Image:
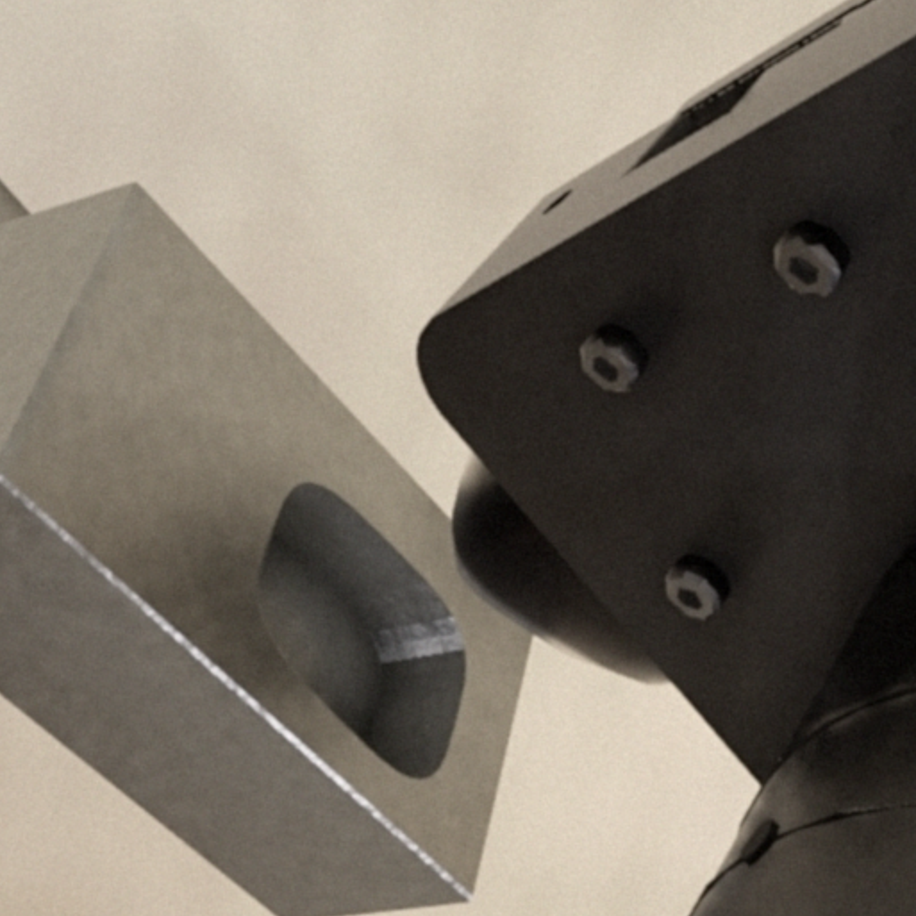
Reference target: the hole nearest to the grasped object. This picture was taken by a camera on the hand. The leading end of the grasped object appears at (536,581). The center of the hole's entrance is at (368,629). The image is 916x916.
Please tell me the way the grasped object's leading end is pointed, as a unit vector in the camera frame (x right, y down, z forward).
[-0.66, 0.50, 0.57]
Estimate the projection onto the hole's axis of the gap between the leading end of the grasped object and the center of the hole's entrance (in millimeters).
13.7 mm
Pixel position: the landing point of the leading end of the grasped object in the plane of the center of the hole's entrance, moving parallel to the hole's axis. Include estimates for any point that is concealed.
(449,598)
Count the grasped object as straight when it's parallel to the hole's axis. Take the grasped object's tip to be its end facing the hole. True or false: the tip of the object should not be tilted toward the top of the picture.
False
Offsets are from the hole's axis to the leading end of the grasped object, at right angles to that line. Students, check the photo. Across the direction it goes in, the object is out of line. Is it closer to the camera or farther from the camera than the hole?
Farther
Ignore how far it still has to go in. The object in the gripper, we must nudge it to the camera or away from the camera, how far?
To the camera, 18.4 mm.
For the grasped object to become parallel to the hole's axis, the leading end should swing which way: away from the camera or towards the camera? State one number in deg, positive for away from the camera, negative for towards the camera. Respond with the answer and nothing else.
-17
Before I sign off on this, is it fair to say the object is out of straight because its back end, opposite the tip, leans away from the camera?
No
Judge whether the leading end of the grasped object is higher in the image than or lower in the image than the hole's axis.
higher
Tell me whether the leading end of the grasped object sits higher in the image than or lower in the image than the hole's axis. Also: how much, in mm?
higher, 2.0 mm
